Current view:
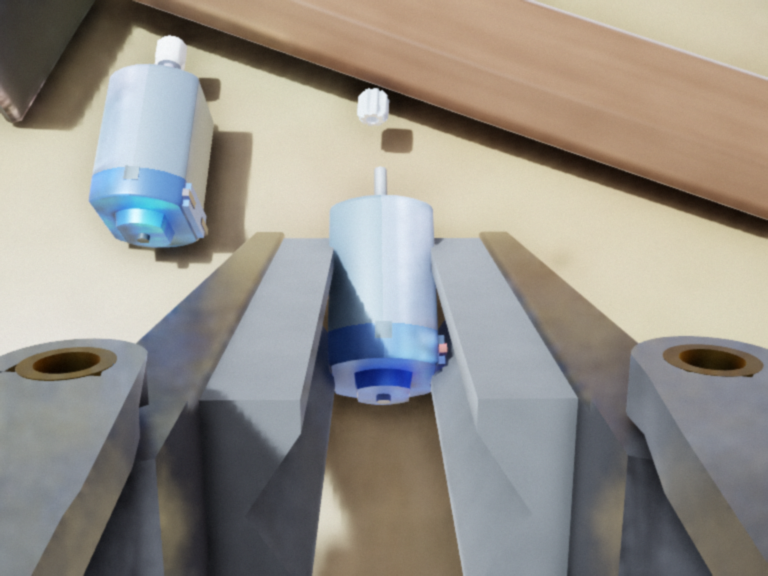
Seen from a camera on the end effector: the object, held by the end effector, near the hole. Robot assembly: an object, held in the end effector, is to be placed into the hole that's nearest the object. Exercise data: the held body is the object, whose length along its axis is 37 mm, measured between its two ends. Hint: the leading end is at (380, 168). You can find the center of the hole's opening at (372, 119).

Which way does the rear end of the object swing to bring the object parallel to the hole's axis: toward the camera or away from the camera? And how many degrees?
Away, 2.2°
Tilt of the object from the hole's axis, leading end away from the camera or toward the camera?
Away
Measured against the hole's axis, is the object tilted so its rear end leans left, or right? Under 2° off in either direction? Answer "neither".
Right
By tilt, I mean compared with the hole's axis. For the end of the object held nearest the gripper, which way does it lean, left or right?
right
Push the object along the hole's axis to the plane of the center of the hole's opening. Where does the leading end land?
(385, 90)
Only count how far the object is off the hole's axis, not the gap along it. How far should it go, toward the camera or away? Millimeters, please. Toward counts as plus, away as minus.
-8.7 mm
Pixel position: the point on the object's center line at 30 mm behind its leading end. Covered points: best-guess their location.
(382, 355)
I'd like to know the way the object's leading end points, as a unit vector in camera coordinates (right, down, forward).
[-0.01, -0.92, 0.40]
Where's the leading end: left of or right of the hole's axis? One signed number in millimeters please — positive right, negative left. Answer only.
1.8
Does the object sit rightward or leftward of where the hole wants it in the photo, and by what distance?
Rightward, 1.8 mm
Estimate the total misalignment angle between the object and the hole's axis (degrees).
4.2°
